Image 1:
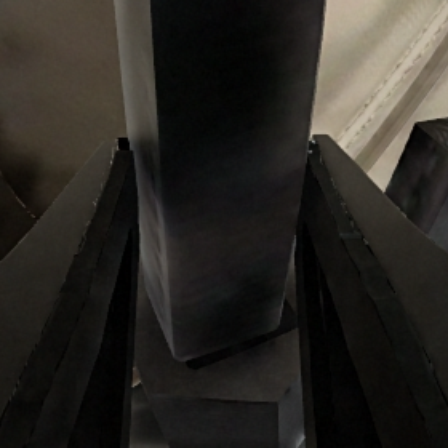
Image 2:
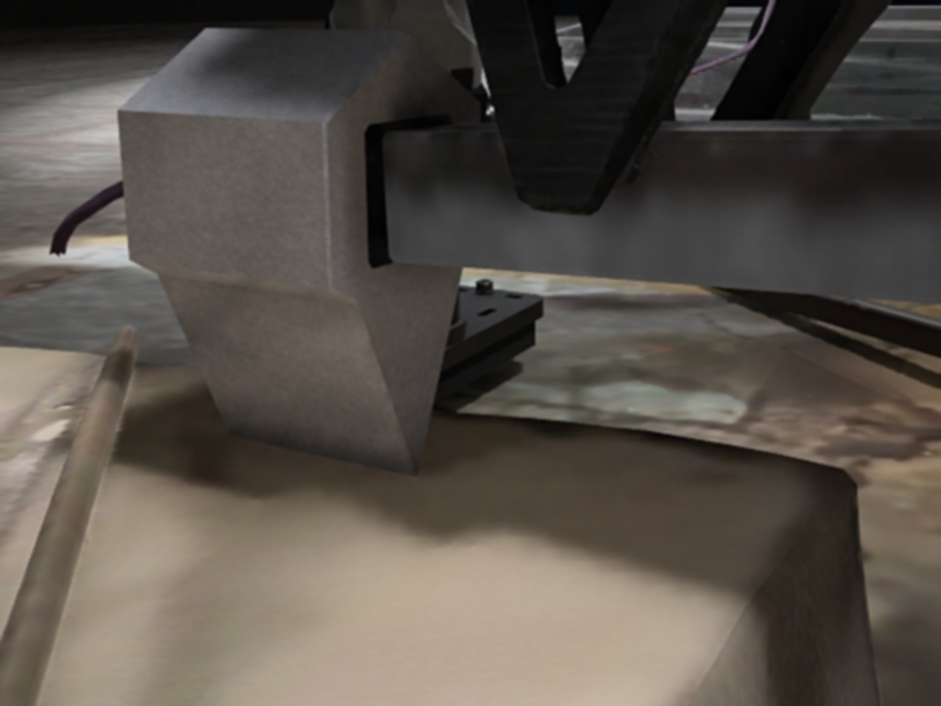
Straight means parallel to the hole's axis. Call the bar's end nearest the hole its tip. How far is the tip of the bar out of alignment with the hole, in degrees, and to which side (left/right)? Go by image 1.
6 degrees, left

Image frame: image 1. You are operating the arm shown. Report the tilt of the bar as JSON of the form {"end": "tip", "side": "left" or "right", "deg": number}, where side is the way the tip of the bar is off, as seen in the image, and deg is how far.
{"end": "tip", "side": "left", "deg": 6}

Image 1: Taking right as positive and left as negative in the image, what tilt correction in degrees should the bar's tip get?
6°

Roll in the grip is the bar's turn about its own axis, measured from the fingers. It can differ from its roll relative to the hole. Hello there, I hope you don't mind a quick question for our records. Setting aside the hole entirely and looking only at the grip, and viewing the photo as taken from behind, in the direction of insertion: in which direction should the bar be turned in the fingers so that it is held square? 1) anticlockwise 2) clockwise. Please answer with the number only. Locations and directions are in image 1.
2

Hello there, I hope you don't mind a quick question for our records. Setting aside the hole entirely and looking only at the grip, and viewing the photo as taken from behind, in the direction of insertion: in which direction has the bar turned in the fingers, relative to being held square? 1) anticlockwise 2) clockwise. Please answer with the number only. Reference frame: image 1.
1

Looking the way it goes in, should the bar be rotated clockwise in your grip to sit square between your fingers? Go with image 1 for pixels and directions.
Yes

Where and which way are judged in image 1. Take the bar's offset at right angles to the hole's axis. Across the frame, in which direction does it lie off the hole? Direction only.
left

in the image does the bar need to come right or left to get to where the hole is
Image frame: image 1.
right

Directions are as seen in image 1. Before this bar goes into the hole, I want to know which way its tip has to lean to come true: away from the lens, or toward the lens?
Toward the lens
